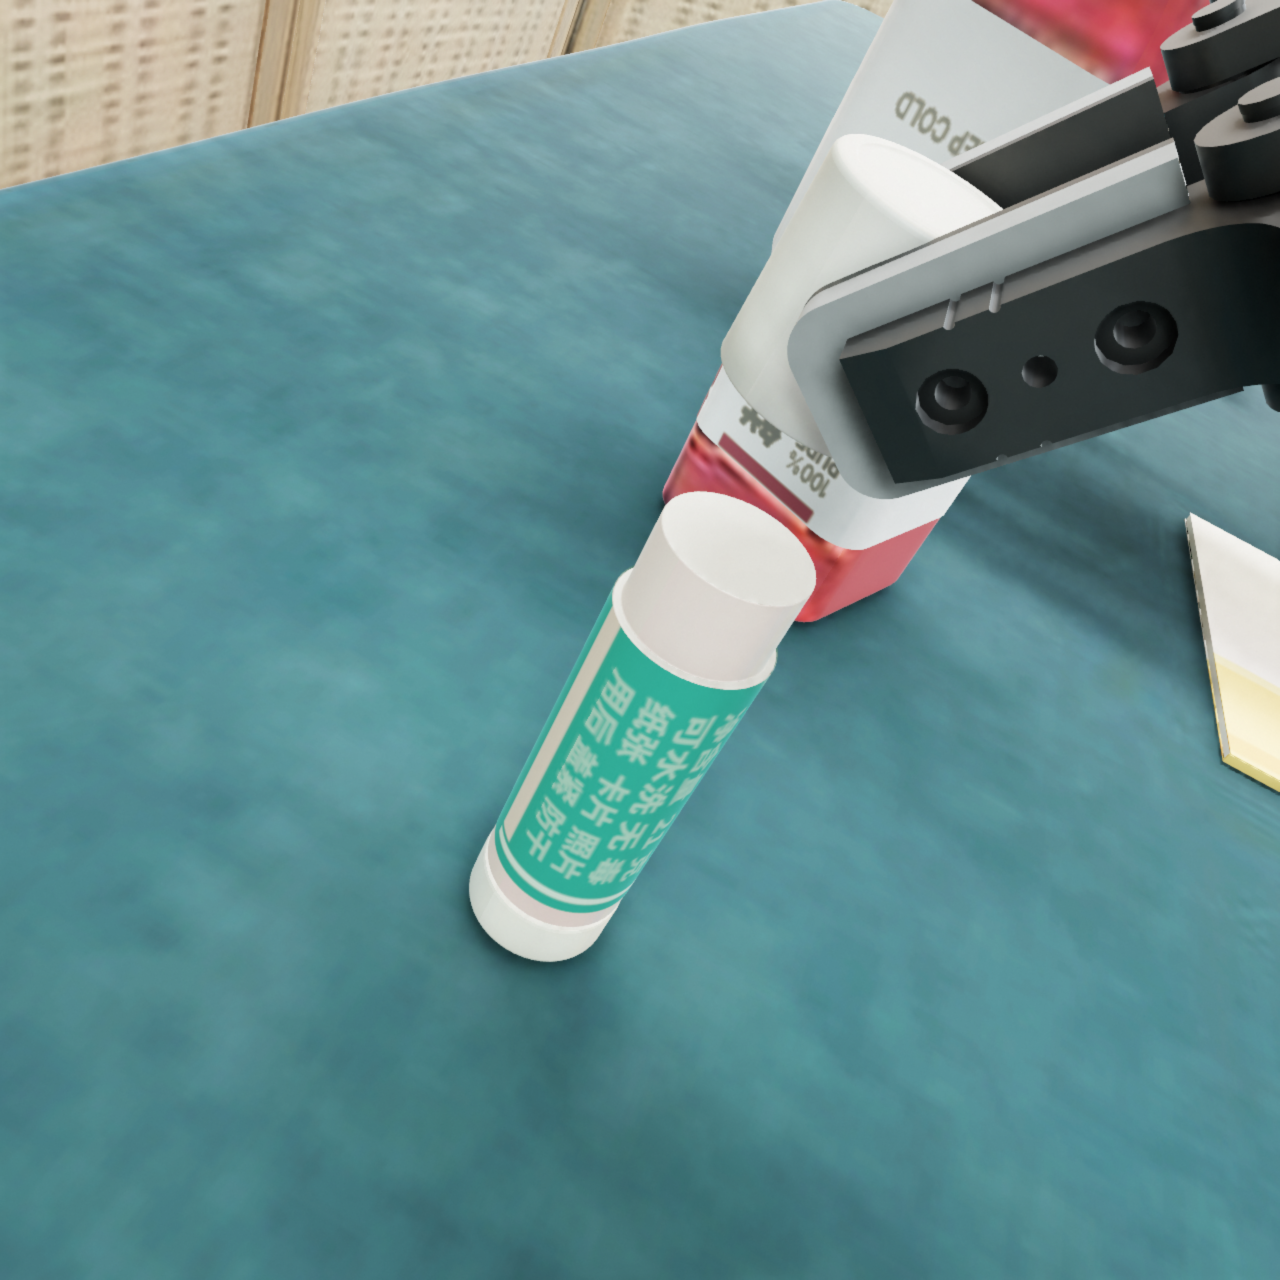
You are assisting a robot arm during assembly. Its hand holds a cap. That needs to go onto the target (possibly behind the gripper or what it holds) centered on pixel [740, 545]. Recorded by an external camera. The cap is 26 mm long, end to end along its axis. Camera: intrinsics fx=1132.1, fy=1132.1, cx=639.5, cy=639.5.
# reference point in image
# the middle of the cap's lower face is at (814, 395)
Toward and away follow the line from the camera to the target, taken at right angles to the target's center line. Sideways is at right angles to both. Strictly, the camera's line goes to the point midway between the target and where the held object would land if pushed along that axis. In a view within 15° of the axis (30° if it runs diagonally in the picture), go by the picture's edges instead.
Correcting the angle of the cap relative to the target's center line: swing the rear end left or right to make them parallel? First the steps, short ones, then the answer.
Lower end at (814, 395)
20 mm back along its center line: (909, 248)
If it were straight, that would be at (900, 242)
The difference has a component of 10.9 px right
At about 9.3 px/mm, that's 10.9 / 9.3 = 1.2 mm
Its rear end leans asin(1.2 / 20) = 3° that way, so its lower end points left
Final answer: Left
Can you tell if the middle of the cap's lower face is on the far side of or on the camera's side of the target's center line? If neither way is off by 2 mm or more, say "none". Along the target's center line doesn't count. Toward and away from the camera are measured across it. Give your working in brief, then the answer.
Lower end at (814, 395), target at (740, 545)
Gap along the axis ≈ 21.4 mm
Pushed straight on, it lands at (738, 531)
Its miss has a component of 10.9 px away from the camera
Scale that way ≈ 4.06 px/mm
Offset = 10.9 / 4.06 = 2.7 mm
Final answer: Far side
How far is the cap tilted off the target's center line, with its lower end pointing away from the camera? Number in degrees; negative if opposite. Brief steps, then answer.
Lower end at (814, 395)
20 mm back along its center line: (909, 248)
If it were straight, that would be at (900, 242)
The difference has a component of 0.9 px towards the camera
At about 2.72 px/mm, that's 0.9 / 2.72 = 0.3 mm
Its rear end leans asin(0.3 / 20) = 1° that way, so its lower end points away from the camera
Final answer: 1
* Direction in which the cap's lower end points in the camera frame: [-0.41, 0.65, 0.63]
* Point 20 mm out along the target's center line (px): (812, 418)
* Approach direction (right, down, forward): [-0.37, 0.69, 0.62]
